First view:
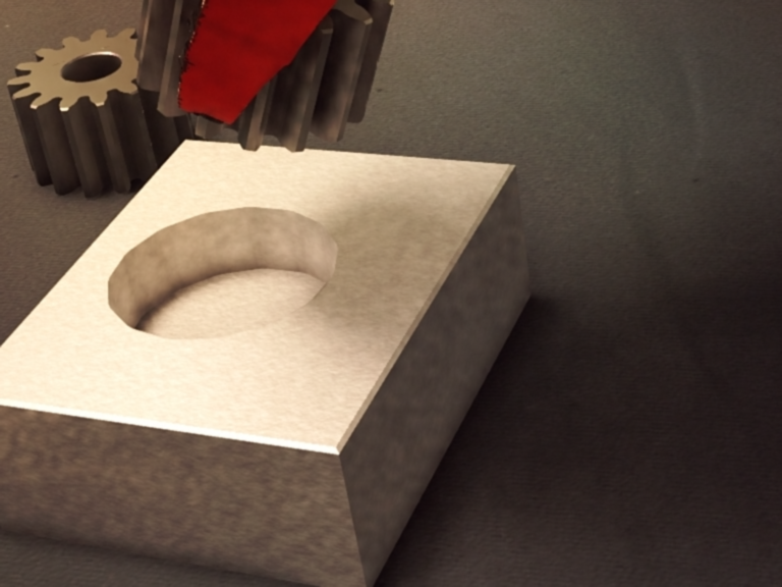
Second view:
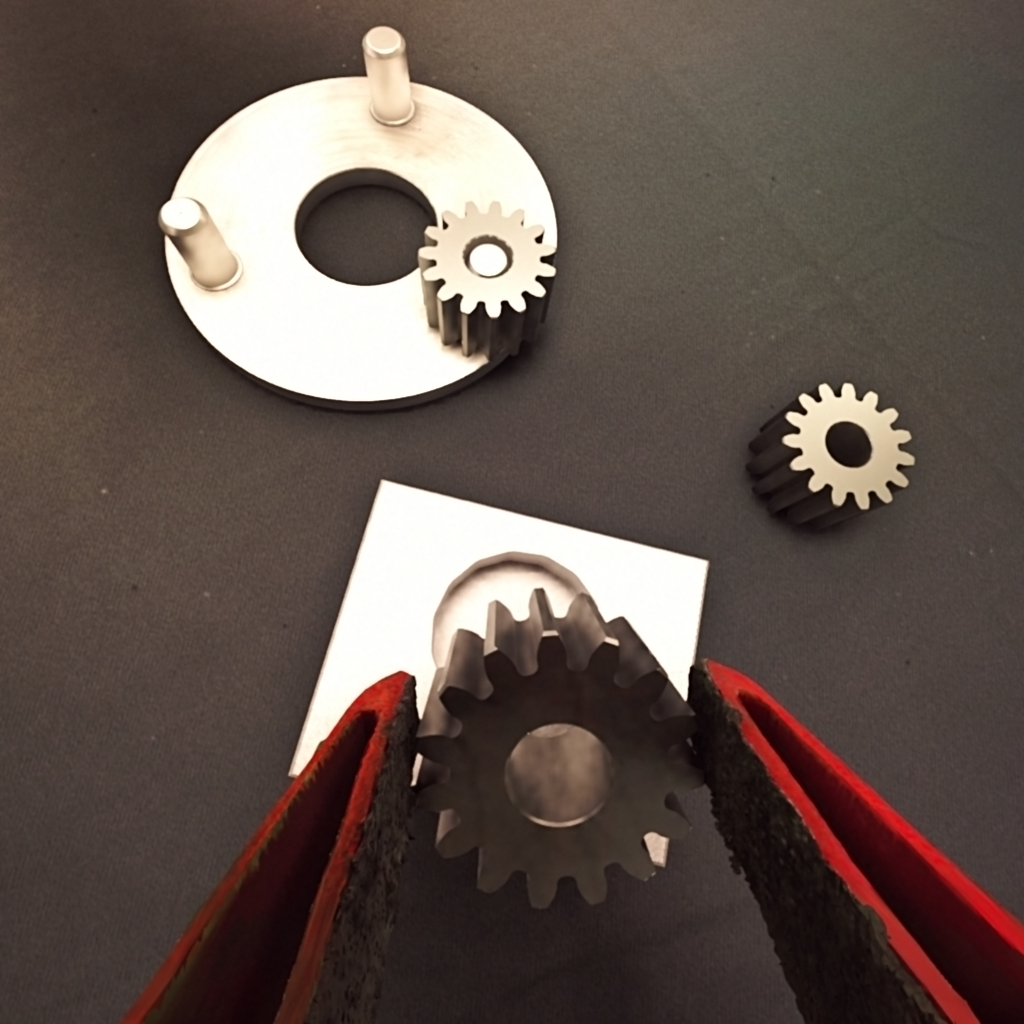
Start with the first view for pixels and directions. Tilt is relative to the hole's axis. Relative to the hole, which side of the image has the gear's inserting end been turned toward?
Left
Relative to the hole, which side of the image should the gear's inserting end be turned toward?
Right
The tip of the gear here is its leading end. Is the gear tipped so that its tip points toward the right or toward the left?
Its tip points toward the left.
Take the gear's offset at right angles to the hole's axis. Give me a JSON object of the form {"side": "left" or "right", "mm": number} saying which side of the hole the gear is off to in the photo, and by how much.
{"side": "right", "mm": 12.9}
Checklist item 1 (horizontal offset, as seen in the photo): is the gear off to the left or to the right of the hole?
Right
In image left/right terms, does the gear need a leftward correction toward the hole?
Yes
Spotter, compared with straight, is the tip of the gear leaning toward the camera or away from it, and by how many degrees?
Away from the camera, 10.2°
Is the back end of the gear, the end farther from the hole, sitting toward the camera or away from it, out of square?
Toward the camera
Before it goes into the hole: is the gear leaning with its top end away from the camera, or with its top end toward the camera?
toward
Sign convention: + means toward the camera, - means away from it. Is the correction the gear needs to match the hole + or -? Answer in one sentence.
The correction is -.
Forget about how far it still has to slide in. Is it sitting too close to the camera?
Yes
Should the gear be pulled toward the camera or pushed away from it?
pushed
